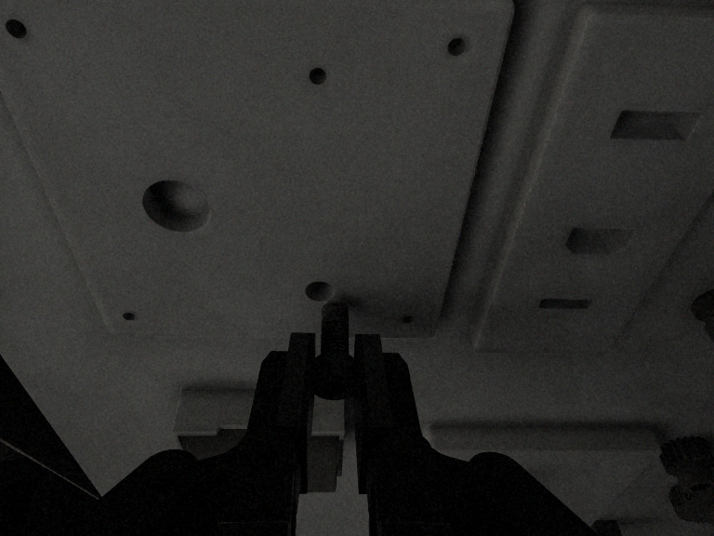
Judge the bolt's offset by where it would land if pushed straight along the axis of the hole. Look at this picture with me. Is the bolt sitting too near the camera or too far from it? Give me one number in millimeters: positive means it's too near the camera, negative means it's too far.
-3 mm
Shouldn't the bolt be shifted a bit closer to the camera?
Yes
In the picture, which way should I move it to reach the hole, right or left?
left
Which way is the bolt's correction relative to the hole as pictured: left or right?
Left
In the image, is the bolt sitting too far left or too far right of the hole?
Right
